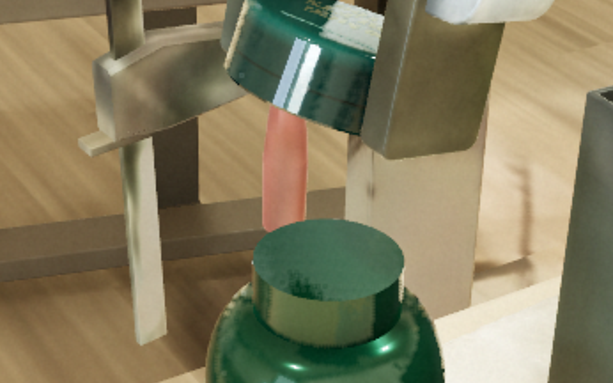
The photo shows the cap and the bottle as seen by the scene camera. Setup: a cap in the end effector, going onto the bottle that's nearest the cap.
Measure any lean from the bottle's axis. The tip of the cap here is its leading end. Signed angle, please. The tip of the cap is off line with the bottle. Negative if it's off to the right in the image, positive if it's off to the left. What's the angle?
16°
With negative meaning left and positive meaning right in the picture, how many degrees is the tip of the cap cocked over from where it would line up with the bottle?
-16°
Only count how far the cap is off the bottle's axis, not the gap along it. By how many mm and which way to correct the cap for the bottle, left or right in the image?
0.9 mm right
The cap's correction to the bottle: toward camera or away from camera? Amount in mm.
Away from camera, 8.1 mm.
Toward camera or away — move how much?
8.1 mm away from the camera.
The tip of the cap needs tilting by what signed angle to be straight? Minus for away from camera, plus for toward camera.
-12°
